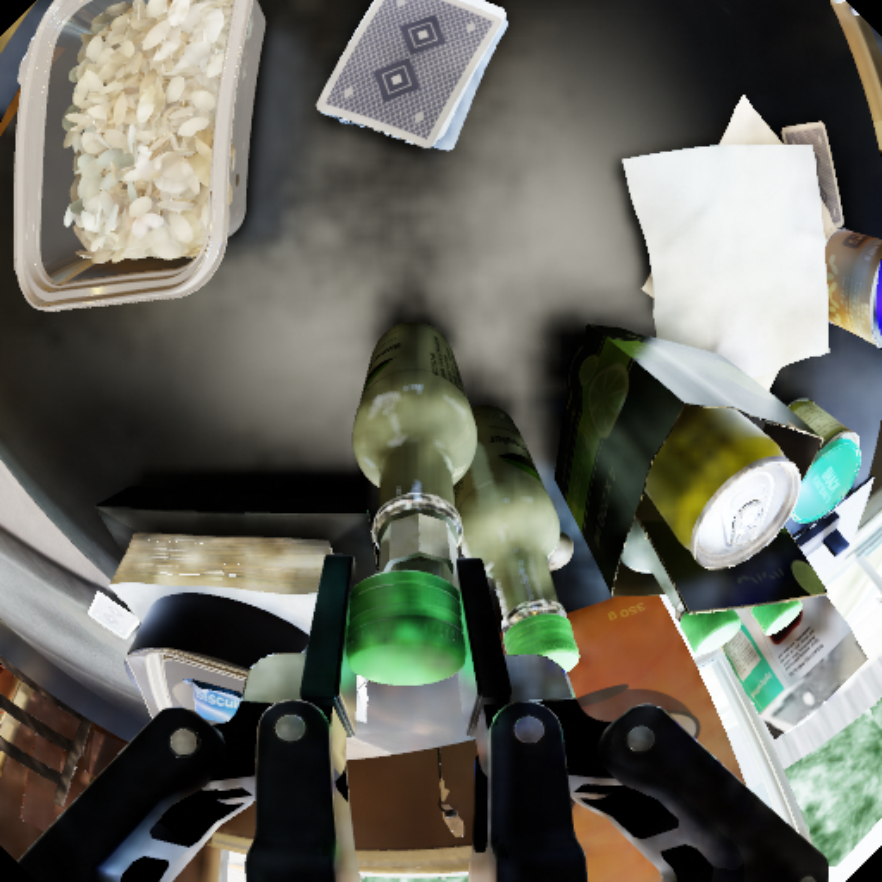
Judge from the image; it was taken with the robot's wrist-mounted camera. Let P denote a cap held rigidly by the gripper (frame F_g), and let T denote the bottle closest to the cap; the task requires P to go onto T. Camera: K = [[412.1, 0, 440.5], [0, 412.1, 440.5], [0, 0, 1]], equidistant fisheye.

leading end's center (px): (404, 598)
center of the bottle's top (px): (420, 579)
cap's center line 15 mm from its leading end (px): (405, 658)
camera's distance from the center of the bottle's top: 10.5 cm
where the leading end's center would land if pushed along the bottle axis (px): (404, 567)
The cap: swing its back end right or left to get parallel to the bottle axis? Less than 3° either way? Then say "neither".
neither
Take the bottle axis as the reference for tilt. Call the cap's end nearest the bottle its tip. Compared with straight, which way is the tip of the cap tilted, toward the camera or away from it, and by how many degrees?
Toward the camera, 5°
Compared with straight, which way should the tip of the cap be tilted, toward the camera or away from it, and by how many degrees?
Away from the camera, 5°
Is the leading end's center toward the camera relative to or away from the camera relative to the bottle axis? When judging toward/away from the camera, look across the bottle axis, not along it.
toward
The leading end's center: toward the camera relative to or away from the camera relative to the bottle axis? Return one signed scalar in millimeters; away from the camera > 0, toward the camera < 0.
-4.7
